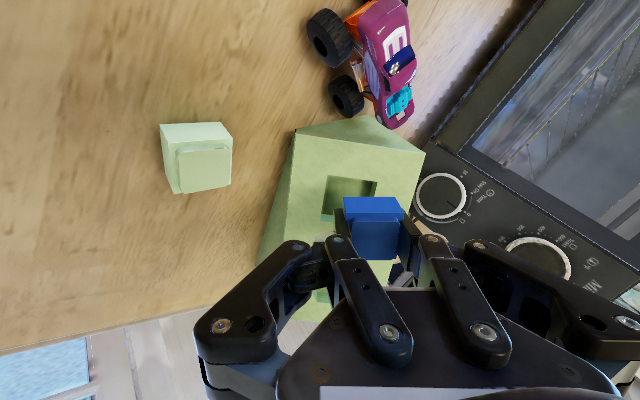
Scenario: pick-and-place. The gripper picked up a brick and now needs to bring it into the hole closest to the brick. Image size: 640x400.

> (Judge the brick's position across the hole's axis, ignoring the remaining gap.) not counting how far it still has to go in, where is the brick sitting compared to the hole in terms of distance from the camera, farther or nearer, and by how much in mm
farther, 4 mm

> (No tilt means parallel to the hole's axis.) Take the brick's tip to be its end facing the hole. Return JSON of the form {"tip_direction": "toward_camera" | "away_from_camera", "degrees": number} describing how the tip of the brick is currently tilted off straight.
{"tip_direction": "toward_camera", "degrees": 5}

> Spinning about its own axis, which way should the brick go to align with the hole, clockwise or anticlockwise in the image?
It should go clockwise.

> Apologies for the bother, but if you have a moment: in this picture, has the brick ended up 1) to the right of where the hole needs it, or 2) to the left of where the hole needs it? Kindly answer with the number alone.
1
